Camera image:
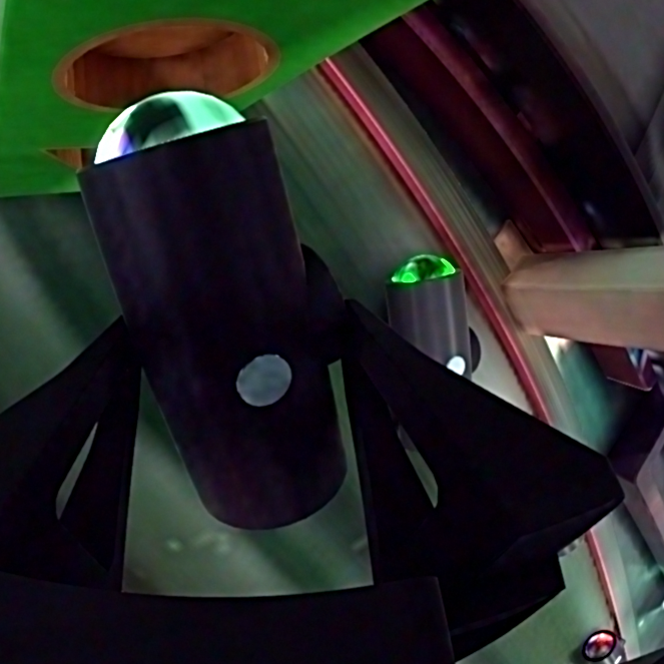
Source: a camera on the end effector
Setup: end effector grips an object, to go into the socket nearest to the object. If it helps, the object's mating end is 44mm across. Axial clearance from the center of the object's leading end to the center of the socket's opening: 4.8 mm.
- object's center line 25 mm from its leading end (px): [188, 203]
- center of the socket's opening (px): [166, 75]
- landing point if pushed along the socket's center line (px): [155, 76]
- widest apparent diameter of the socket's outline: 203 px
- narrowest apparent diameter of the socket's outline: 80 px

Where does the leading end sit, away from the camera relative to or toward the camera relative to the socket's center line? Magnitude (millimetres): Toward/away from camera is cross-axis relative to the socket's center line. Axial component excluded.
0.1 mm toward

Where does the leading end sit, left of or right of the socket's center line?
left

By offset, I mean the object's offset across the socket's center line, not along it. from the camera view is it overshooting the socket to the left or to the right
to the left
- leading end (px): [157, 96]
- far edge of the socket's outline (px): [169, 107]

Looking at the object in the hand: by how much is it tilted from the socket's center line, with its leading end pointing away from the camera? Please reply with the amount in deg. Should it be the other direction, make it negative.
-14
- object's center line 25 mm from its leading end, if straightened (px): [170, 207]
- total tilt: 17°
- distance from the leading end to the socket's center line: 2.6 mm
